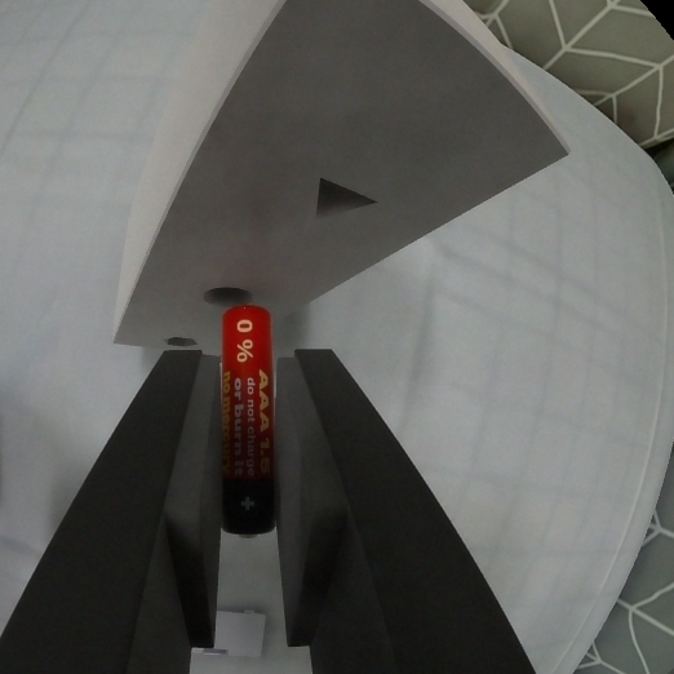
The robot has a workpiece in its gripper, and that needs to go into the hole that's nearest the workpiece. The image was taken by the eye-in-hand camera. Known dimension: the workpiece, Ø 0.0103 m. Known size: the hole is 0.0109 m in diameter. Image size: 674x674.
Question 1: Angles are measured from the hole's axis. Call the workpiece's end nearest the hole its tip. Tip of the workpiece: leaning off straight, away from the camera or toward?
Away

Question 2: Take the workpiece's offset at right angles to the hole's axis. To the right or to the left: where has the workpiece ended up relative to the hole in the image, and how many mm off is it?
To the right, 4 mm

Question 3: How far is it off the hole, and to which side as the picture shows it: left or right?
4 mm to the right
